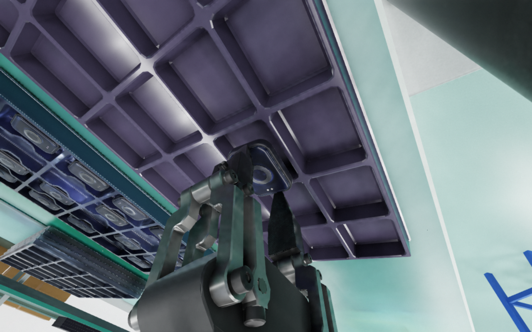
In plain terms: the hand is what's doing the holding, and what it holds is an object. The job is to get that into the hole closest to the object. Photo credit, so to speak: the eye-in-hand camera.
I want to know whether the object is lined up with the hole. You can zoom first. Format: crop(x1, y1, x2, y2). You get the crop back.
crop(150, 50, 360, 260)
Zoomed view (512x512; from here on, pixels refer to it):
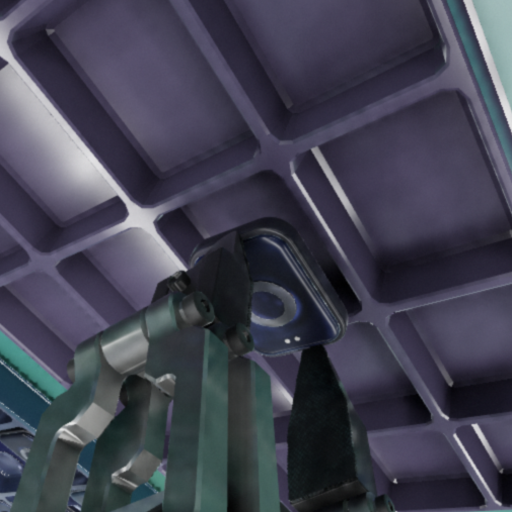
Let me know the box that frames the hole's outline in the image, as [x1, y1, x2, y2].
[148, 164, 366, 342]
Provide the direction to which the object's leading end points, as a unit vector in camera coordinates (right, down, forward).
[0.20, -0.64, 0.74]
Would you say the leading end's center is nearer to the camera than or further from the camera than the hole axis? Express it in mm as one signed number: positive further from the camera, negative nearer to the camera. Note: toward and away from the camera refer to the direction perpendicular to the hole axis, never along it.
-10
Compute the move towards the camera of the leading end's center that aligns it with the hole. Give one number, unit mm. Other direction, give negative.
-10
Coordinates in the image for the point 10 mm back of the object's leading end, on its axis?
(266, 304)
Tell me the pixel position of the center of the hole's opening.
(258, 266)
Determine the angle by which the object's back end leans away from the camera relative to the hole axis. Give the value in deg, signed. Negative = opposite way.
-1
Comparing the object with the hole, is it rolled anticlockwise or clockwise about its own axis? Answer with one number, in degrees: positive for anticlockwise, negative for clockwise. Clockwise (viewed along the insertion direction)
-1
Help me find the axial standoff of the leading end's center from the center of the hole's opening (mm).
17
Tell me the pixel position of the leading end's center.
(273, 284)
